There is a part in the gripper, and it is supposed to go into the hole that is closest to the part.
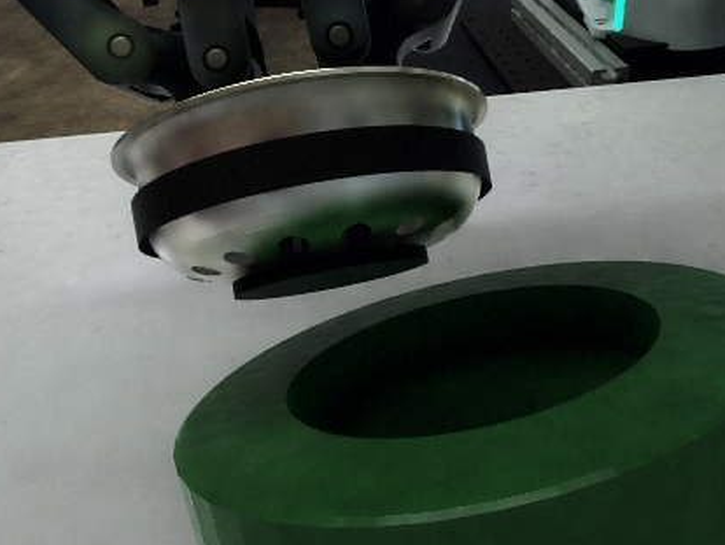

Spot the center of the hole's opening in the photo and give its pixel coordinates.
[468, 344]
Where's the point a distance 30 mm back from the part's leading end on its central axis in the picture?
[310, 148]
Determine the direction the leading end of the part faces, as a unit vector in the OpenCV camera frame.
[0.20, 0.96, -0.19]
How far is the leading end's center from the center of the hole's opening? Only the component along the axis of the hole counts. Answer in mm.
18 mm
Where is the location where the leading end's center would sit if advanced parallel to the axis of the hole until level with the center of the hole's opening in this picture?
[353, 360]
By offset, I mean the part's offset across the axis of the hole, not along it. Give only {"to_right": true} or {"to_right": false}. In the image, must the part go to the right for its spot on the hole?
{"to_right": true}
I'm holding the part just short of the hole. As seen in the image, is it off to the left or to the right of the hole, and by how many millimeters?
To the left, 25 mm
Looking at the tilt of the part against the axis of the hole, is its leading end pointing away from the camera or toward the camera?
Toward
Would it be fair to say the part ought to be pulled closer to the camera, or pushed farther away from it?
pulled
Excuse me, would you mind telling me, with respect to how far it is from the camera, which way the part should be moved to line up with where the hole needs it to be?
Nearer the camera
